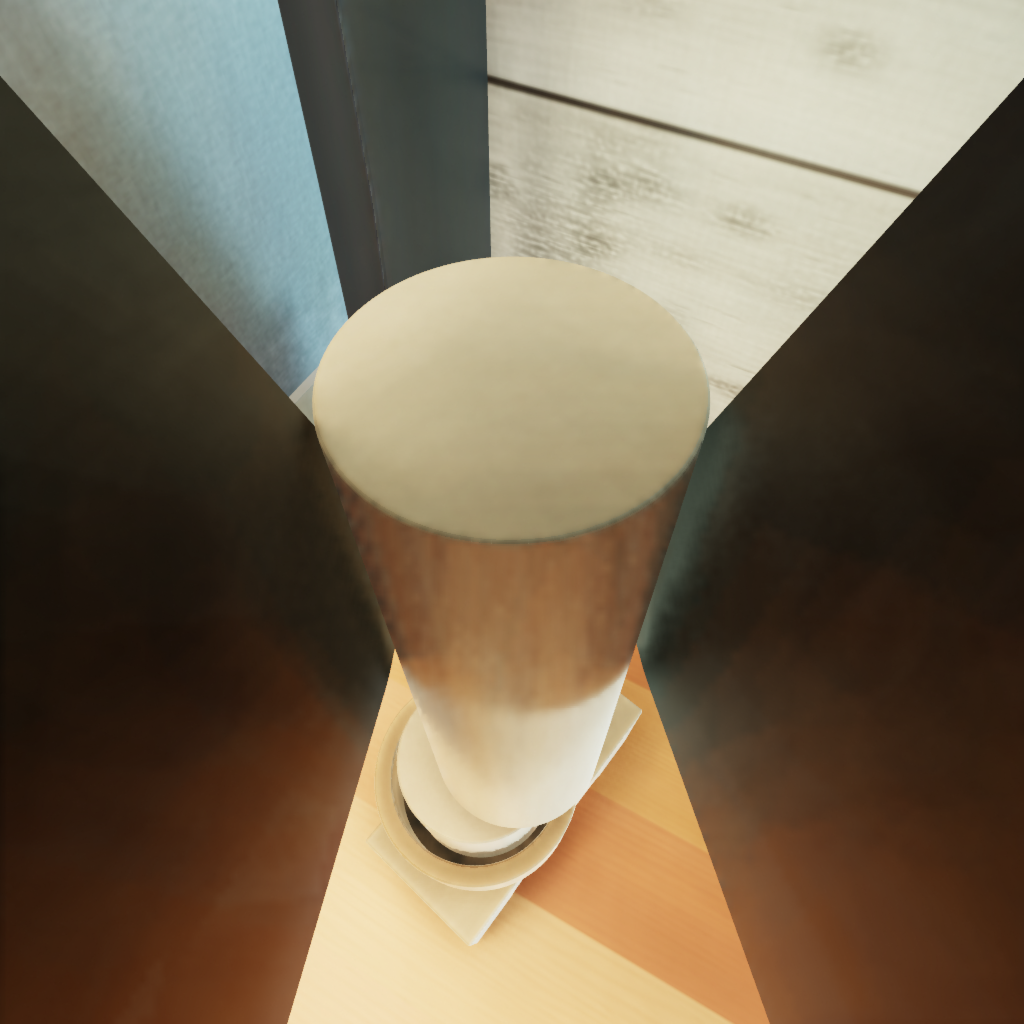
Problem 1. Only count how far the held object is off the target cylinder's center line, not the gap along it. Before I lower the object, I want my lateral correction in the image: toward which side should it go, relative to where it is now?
The left.
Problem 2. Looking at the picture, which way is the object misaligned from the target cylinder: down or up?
Up
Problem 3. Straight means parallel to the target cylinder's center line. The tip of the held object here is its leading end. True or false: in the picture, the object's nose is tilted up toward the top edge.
False
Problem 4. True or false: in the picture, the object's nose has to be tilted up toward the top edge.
True
